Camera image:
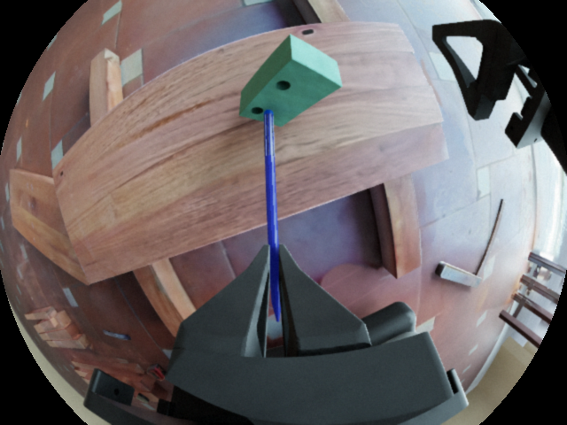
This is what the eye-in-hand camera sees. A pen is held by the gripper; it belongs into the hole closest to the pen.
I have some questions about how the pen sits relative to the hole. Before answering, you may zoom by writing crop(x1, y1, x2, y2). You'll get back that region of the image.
crop(230, 70, 330, 170)
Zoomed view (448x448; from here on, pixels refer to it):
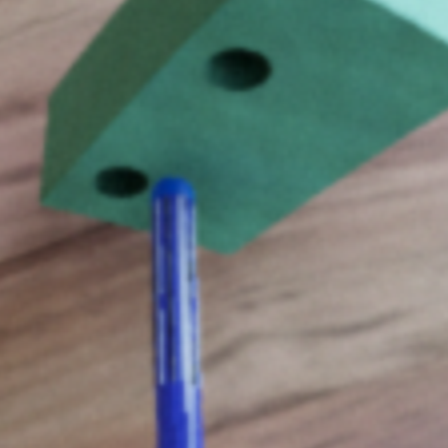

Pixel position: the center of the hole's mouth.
[120, 182]

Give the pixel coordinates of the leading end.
[171, 185]

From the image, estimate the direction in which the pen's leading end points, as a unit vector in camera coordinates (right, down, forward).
[-0.05, -0.99, 0.12]

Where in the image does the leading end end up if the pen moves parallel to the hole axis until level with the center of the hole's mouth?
[171, 172]

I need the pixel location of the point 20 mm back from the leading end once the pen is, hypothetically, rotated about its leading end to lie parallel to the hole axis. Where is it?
[171, 292]

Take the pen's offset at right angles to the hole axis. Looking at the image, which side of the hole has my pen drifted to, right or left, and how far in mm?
Right, 8 mm

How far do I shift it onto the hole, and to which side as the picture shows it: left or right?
8 mm to the left

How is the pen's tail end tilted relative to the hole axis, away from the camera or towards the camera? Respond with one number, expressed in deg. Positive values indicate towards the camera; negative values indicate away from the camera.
+2

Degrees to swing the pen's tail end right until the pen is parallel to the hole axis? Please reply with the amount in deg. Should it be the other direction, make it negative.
-1

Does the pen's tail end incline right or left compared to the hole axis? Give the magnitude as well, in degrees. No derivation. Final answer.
right, 1°

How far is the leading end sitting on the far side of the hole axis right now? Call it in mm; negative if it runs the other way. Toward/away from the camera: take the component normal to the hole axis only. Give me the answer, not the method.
-3

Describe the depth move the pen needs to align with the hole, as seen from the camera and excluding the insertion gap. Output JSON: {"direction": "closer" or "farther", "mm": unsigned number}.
{"direction": "farther", "mm": 3}
